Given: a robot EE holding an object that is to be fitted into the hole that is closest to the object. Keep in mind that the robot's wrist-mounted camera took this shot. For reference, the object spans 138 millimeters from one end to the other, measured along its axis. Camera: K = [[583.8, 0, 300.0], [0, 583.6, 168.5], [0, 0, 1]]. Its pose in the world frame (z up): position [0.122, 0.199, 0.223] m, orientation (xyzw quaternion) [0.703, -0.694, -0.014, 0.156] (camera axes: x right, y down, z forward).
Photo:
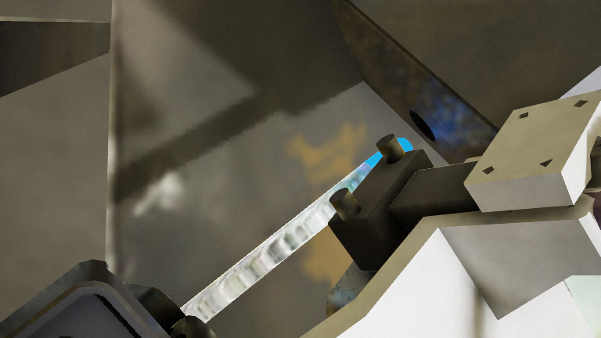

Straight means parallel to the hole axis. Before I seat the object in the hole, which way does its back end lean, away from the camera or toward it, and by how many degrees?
Toward the camera, by 8 degrees.
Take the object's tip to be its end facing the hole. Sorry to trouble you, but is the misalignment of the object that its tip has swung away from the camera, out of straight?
Yes
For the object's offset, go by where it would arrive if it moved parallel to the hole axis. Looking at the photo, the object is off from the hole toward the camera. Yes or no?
No
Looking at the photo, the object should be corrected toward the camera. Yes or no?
Yes
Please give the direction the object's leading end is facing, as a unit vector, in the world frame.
[0.59, -0.80, -0.13]
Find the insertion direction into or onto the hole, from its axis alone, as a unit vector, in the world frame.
[0.63, -0.78, 0.00]
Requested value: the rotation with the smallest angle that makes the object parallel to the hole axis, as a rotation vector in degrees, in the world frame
[-6, -5, 3]
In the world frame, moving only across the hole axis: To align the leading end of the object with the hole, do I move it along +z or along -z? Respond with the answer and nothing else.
+z
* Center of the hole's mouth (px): [422, 125]
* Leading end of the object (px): [407, 143]
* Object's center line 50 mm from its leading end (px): [285, 241]
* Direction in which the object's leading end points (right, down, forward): [0.78, -0.61, 0.14]
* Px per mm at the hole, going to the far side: 0.7
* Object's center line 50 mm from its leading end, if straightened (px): [285, 241]
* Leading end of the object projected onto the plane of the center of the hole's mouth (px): [423, 130]
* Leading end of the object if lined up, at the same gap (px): [405, 138]
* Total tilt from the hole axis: 8 deg
